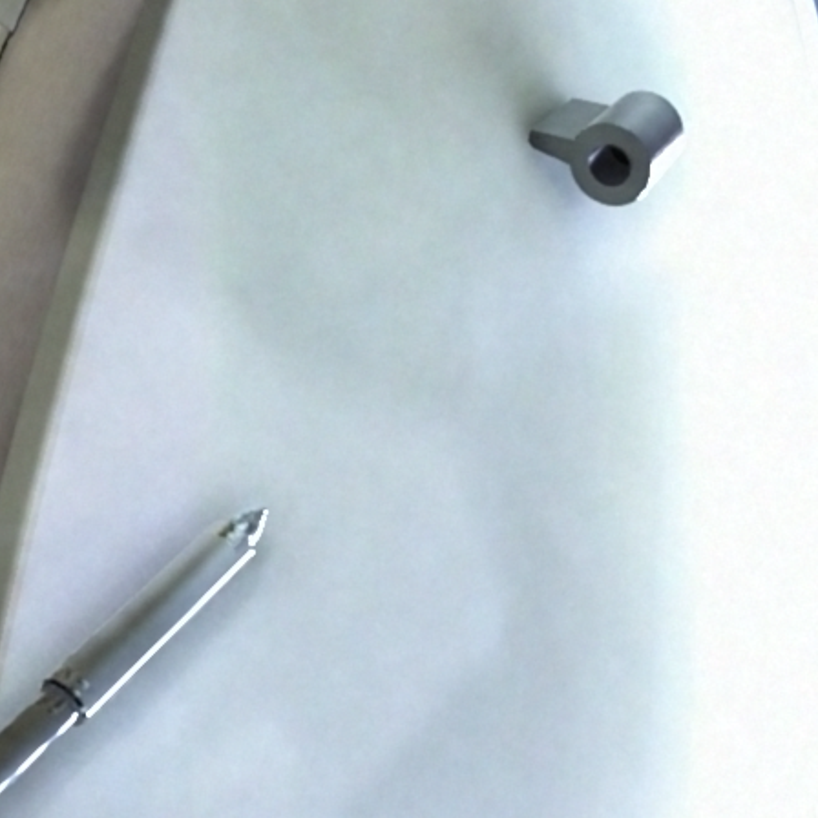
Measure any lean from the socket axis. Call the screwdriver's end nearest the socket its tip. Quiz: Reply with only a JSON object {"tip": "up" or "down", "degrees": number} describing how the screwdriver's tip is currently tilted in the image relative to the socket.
{"tip": "down", "degrees": 4.8}

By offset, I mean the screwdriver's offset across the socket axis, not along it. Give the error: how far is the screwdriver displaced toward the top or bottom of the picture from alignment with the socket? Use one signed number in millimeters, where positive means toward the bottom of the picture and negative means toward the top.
+6.4 mm

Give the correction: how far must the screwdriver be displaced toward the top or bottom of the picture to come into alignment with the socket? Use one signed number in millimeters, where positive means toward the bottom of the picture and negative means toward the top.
-6.4 mm

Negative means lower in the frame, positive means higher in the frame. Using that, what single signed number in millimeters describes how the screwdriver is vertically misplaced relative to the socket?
-6.4 mm

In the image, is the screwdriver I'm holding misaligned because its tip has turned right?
No

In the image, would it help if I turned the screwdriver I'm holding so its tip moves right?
Yes

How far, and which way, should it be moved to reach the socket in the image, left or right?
3.9 mm right
